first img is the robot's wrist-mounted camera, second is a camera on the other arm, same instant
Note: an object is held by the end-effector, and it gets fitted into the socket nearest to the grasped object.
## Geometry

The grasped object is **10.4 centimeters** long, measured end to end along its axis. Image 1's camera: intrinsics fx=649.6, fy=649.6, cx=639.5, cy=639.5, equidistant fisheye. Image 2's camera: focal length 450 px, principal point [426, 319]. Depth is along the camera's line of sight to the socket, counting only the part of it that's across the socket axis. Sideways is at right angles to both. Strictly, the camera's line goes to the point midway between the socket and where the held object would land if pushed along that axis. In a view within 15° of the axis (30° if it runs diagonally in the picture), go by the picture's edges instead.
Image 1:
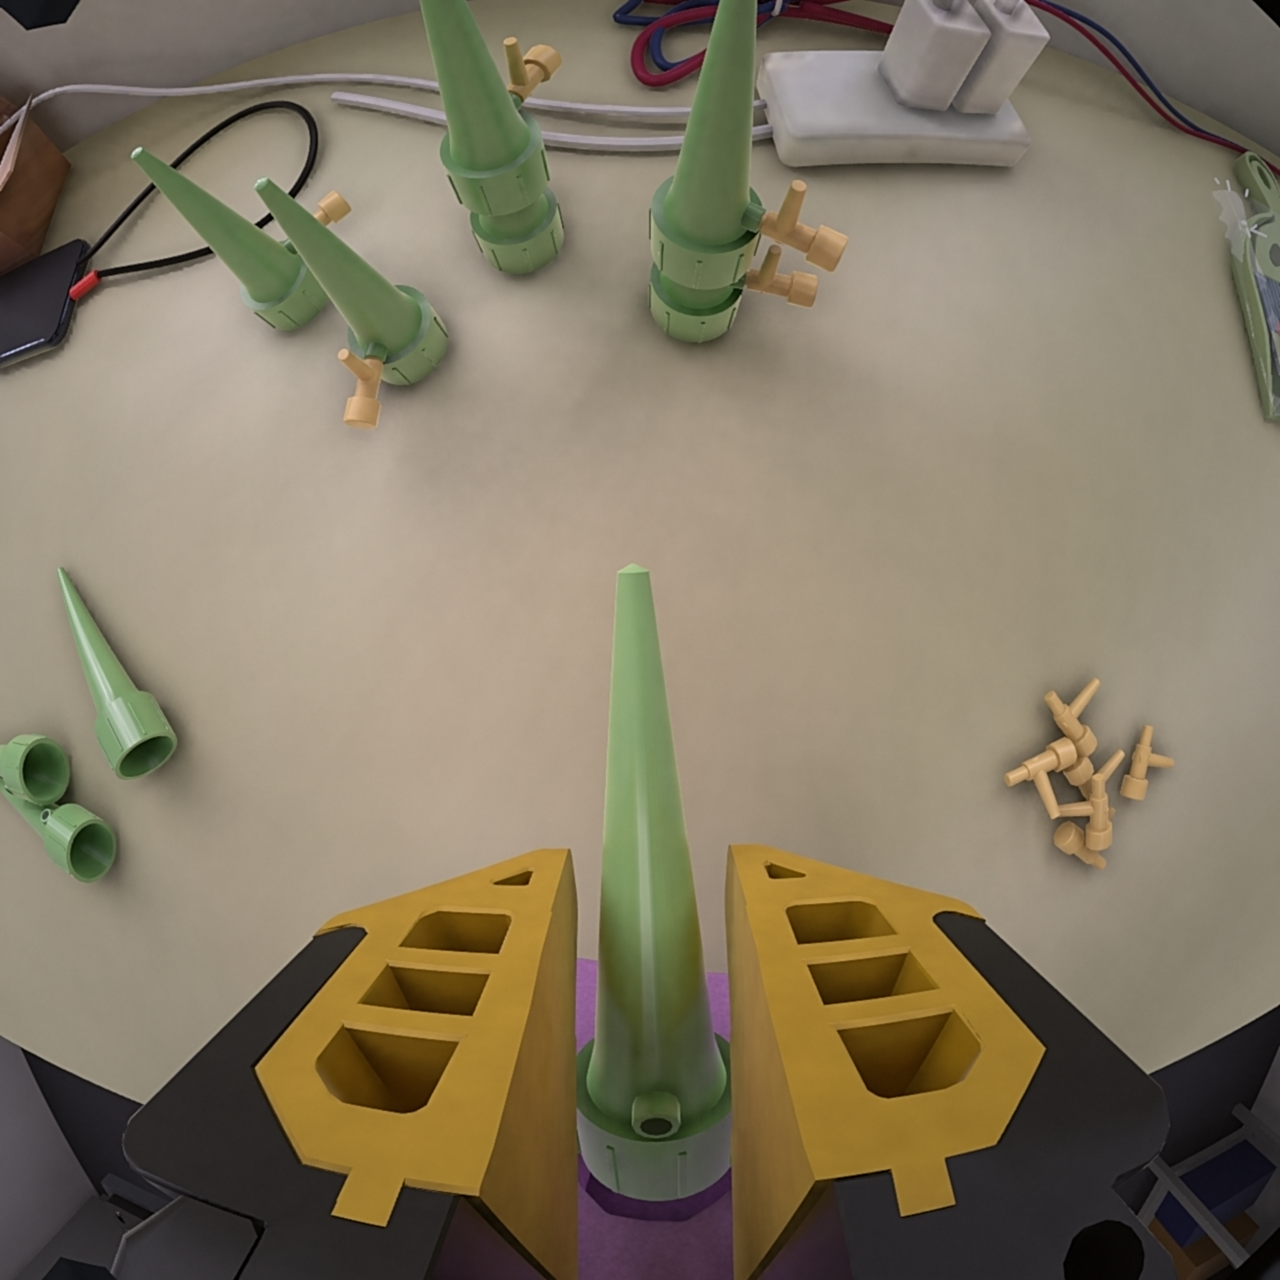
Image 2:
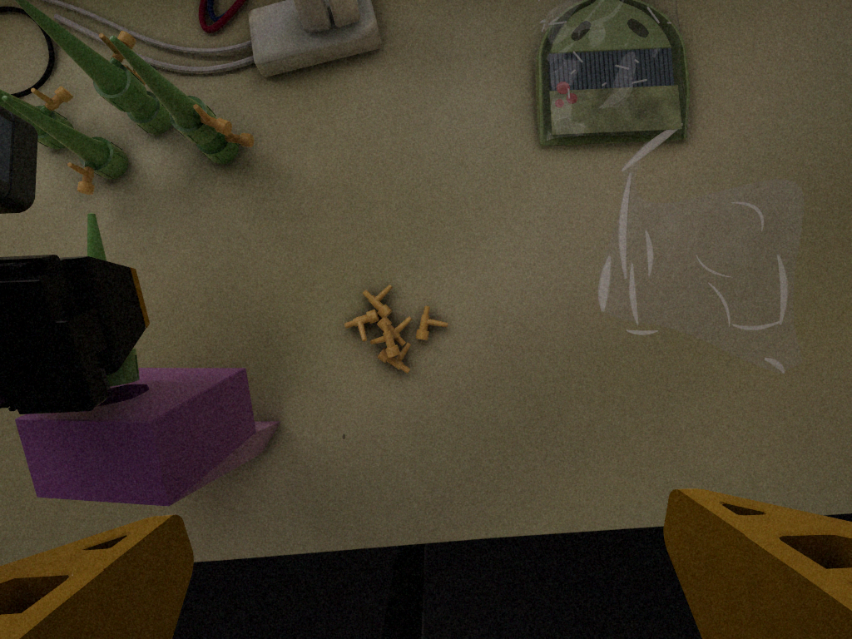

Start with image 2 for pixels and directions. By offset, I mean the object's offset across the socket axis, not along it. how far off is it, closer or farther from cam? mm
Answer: closer, 2.5 mm
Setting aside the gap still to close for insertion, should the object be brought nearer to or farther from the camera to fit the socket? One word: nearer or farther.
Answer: farther
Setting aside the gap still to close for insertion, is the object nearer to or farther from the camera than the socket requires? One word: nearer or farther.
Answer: nearer
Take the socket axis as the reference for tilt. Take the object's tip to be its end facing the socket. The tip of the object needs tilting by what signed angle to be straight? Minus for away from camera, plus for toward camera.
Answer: -6°
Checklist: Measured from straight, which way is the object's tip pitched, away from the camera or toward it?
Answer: The tip is pitched 6° toward the camera.
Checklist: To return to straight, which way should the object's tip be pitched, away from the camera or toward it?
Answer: The tip should be pitched 6° away from the camera.
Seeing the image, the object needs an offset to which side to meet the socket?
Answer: The right
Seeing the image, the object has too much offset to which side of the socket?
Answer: The left
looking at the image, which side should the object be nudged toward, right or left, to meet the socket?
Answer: right
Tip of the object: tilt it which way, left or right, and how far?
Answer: 5° to the right
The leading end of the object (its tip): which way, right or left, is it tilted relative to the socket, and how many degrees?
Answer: Left, 5°
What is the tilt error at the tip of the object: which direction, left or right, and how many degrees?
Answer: Left, 5°
